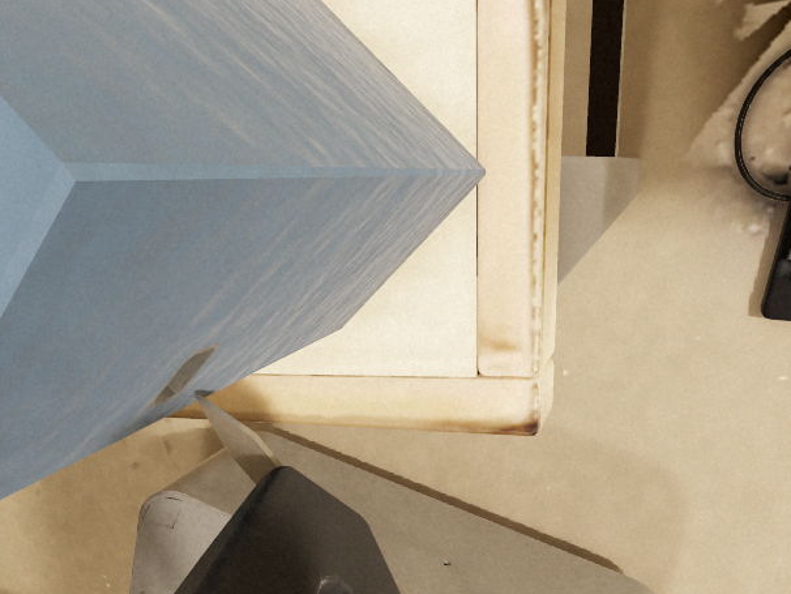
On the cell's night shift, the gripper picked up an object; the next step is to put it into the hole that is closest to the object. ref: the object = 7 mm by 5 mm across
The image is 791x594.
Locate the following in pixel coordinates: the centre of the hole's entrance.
[184, 375]

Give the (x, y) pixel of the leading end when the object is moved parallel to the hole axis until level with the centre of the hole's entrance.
[191, 389]

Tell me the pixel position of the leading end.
[197, 395]

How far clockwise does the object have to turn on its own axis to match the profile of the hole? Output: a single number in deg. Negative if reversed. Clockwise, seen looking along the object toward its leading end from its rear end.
+20

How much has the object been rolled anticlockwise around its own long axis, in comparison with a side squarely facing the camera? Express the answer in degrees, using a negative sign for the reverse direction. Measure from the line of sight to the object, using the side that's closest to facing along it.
-36

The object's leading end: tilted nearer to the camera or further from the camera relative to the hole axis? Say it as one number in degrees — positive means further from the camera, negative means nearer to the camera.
-10

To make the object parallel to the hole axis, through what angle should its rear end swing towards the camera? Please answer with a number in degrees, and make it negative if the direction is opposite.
+10

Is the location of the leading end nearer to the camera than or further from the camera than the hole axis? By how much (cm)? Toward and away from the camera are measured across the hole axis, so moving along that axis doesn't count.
Further, 0.8 cm

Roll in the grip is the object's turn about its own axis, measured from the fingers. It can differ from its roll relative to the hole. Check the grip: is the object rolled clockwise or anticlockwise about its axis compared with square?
Anticlockwise

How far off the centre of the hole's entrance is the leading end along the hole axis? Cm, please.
0.1 cm
